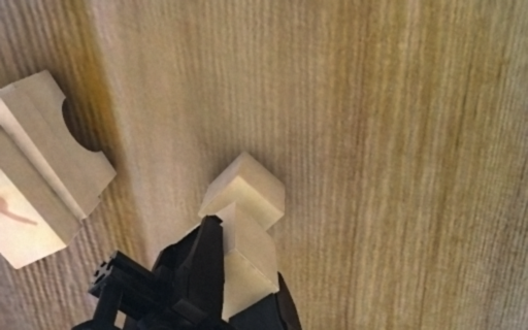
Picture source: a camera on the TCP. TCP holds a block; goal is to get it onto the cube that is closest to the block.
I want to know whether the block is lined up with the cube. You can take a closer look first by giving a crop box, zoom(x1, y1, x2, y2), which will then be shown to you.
zoom(130, 120, 340, 330)
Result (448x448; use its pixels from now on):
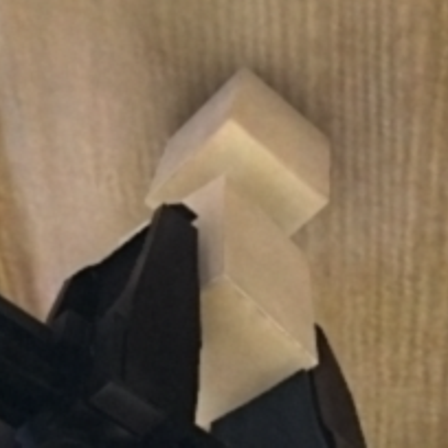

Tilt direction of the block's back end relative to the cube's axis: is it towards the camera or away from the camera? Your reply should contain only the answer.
Away

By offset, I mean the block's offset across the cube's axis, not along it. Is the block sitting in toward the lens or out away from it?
out

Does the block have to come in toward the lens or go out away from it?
in

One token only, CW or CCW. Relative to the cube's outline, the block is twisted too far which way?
CW

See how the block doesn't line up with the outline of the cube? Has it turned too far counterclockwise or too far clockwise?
clockwise

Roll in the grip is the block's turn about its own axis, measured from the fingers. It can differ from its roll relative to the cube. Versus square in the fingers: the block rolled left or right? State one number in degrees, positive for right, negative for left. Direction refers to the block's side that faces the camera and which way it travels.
5

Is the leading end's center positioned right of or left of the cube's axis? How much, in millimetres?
2.8 mm left

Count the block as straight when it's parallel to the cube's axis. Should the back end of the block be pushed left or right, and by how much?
Left, 8°
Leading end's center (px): (213, 247)
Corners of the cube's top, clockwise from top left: (141, 203), (230, 117), (331, 202), (241, 281)
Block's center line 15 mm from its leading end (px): (212, 299)
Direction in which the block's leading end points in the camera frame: [-0.06, -0.53, 0.85]
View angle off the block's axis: 42°
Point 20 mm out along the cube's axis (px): (225, 255)
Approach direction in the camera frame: [0.05, -0.42, 0.91]
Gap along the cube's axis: 12.3 mm
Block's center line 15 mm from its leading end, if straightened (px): (203, 291)
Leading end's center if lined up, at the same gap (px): (229, 234)
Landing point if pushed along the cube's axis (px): (220, 215)
